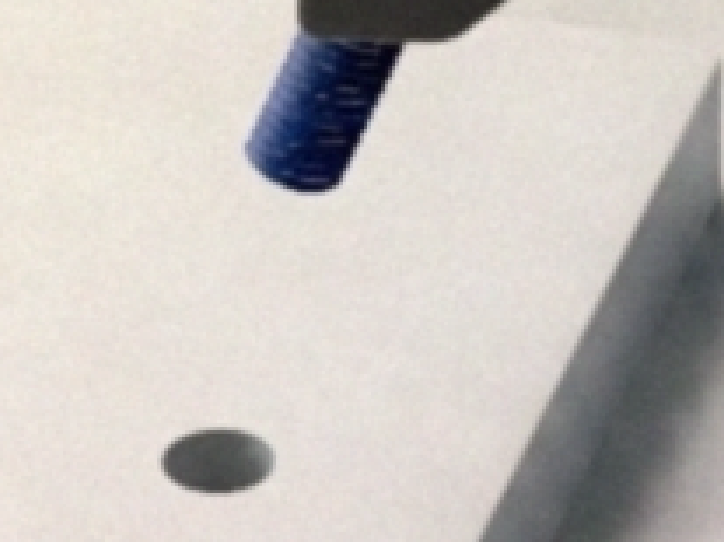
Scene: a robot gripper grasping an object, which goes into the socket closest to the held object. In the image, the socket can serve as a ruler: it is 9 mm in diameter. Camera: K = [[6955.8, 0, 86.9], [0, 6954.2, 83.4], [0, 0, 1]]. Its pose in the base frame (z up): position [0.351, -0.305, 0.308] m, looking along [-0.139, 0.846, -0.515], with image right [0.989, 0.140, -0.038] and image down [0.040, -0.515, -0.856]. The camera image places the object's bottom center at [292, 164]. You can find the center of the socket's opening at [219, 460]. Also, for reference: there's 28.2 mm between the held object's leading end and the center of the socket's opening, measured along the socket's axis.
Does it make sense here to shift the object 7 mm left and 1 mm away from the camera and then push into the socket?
No. Tilt the object's top 22° left and 2° away from the camera, pivoting on its bottom. Then make that move, and guide it straight in.

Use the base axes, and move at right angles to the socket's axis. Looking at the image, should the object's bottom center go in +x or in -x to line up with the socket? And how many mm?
7 mm -x

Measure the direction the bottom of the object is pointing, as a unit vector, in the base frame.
[-0.38, -0.02, -0.92]

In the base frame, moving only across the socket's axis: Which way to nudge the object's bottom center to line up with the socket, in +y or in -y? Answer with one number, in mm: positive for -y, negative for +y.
0

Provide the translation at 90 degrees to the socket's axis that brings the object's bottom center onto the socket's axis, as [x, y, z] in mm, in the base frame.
[-6.6, -0.3, 0.0]

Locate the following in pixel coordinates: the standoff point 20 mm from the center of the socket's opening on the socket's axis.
[212, 251]

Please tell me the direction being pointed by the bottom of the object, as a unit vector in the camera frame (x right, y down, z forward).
[-0.35, 0.78, 0.52]

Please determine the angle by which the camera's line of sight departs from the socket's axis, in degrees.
56

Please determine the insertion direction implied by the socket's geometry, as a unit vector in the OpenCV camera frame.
[0.04, 0.86, 0.52]

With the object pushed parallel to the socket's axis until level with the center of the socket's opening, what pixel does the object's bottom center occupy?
[300, 462]
